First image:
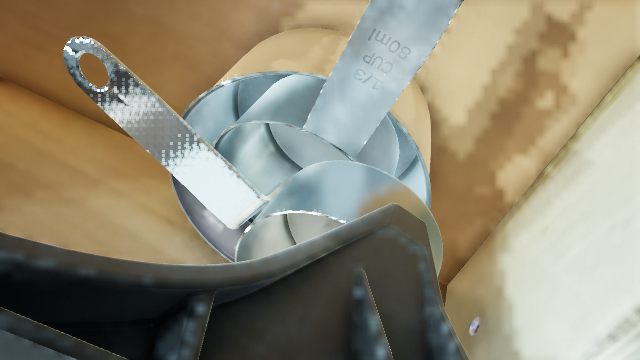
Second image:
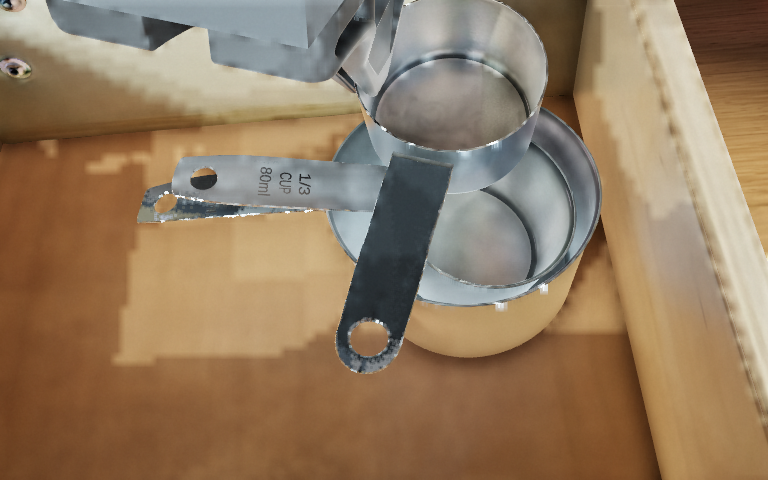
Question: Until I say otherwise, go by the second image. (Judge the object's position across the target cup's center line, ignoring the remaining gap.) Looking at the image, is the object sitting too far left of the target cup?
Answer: Yes
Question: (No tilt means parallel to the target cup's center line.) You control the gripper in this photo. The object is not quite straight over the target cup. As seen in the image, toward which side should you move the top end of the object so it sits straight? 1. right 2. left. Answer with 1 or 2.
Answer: 2
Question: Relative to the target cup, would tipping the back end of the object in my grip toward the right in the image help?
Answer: No
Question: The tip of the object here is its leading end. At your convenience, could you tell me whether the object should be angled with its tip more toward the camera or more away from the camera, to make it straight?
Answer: Toward
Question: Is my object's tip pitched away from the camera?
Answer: Yes.
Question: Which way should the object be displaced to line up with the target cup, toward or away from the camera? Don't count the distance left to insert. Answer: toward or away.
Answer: toward
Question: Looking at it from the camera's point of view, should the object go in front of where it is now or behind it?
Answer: front
